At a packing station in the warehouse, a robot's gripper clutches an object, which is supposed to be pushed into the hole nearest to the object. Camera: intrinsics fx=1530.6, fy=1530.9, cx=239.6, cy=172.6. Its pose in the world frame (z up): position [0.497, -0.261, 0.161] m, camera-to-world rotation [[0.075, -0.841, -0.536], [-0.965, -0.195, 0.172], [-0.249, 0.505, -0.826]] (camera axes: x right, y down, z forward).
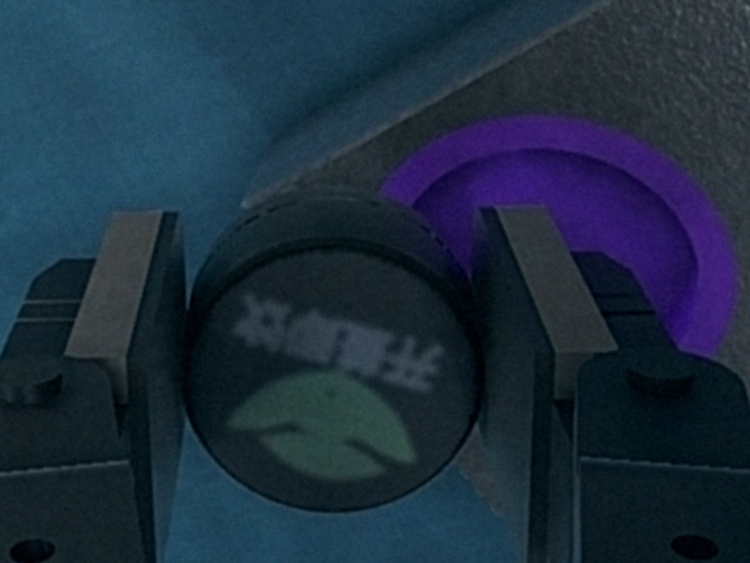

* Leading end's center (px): [331, 319]
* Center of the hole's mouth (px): [541, 279]
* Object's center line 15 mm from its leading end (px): [331, 384]
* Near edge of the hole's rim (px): [578, 153]
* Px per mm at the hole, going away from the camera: 7.4
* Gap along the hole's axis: 16.5 mm
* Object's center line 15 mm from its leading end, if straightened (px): [300, 409]
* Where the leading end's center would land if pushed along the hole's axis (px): [360, 235]

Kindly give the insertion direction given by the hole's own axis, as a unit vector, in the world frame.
[0.00, 0.00, -1.00]

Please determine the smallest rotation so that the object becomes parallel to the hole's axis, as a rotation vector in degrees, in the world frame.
[-10, -13, 0]

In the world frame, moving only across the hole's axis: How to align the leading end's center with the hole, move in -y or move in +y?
-y

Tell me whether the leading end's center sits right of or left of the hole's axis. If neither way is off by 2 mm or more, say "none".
Left

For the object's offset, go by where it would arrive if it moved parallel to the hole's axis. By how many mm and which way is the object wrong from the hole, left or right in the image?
20.9 mm left

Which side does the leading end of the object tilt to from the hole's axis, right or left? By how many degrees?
Left, 9 degrees

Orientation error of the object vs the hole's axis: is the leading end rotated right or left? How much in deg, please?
Left, 9 degrees

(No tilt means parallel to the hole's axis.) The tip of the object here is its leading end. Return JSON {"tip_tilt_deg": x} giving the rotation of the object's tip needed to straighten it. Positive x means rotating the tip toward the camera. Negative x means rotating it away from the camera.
{"tip_tilt_deg": 14}

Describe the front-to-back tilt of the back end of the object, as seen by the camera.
Leaning toward the camera
